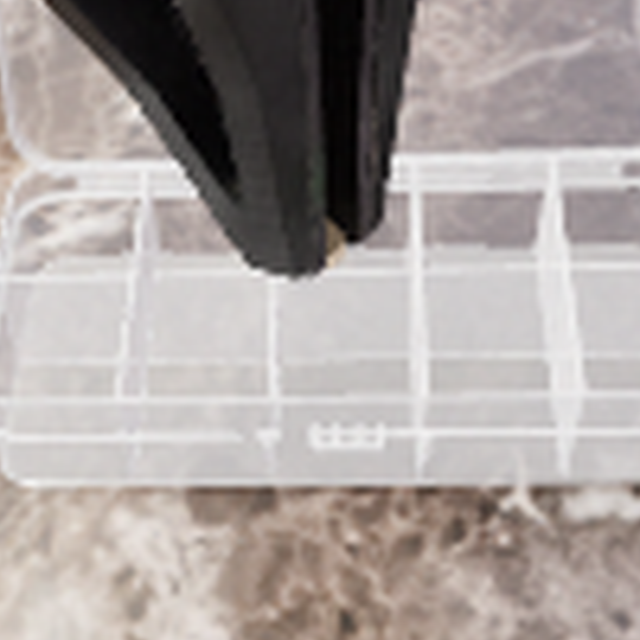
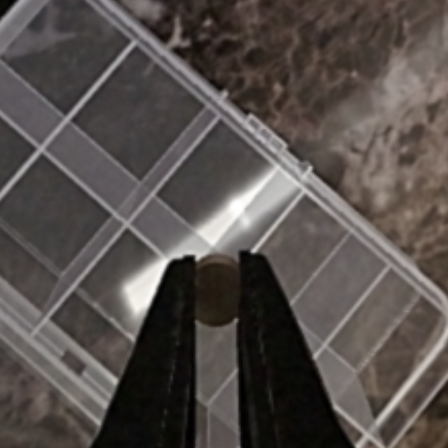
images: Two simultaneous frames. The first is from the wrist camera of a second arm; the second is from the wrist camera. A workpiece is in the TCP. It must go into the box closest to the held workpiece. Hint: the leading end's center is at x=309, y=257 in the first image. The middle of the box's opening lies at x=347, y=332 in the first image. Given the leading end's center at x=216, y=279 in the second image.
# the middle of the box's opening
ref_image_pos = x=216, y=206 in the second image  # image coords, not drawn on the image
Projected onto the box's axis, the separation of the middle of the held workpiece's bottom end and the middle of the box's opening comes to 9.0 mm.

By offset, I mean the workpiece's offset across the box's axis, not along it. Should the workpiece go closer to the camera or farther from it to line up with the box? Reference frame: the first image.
Closer
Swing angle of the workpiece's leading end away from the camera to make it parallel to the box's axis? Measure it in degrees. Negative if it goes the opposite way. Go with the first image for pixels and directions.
0
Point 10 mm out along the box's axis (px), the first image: x=348, y=282
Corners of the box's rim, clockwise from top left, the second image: x=219, y=117, x=302, y=190, x=212, y=297, x=128, y=224
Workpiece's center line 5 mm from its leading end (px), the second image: x=216, y=297
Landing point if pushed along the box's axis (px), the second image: x=215, y=252
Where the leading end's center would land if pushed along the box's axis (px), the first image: x=310, y=302
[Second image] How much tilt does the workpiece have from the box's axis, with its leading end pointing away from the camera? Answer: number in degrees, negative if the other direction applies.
0
